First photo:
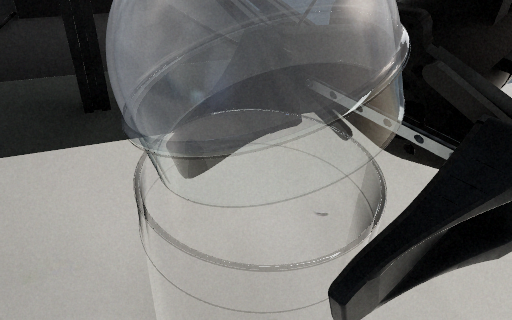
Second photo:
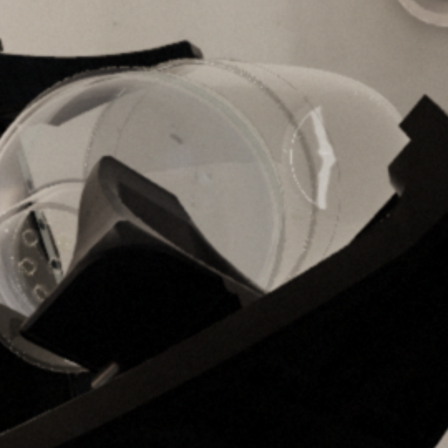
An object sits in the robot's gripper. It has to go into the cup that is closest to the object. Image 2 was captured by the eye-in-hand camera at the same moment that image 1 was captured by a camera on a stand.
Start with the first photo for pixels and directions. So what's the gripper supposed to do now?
Swing the object's back end 19° to the right, pivoting on its leading end. Shift the object 2.9 mm to the left and 3.0 mm toward the viewer. Then guide it straight in.
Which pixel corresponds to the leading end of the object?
[273, 119]
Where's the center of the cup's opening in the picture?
[260, 170]
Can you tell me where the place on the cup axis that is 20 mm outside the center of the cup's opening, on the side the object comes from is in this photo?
[264, 121]
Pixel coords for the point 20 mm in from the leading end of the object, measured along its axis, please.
[256, 64]
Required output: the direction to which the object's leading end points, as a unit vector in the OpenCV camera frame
[0.28, 0.78, 0.56]
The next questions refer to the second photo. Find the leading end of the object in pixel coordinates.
[147, 204]
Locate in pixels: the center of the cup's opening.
[190, 192]
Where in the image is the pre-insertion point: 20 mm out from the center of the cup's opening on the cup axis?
[156, 200]
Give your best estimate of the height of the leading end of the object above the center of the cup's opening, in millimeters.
18.9
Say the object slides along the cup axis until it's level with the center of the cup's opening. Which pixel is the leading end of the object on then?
[180, 197]
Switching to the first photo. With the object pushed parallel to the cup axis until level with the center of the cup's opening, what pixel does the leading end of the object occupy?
[269, 165]
